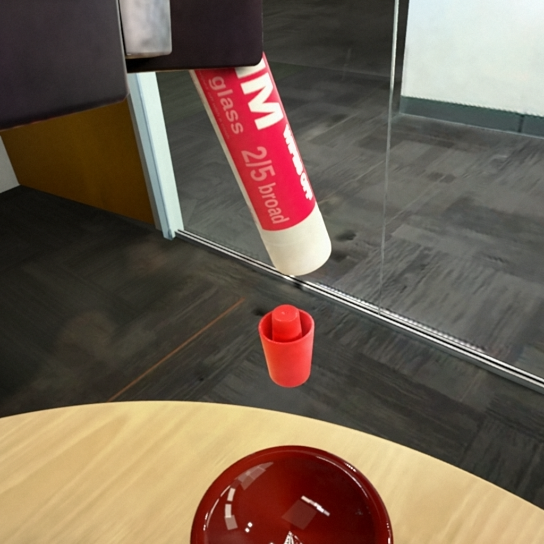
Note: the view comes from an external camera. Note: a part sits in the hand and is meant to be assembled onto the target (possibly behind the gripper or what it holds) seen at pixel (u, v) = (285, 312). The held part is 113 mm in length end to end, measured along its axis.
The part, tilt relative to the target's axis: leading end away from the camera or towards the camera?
away

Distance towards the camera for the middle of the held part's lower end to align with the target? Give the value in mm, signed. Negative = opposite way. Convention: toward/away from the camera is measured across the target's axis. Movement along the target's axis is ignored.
-4.9

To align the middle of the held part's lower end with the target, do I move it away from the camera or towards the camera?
away

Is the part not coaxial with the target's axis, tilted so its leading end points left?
no
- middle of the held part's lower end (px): (302, 255)
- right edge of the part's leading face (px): (331, 247)
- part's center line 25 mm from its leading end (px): (276, 187)
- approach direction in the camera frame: [0.07, 0.82, 0.56]
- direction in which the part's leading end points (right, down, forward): [0.32, 0.70, 0.63]
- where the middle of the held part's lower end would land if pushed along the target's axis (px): (305, 320)
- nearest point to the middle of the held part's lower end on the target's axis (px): (280, 247)
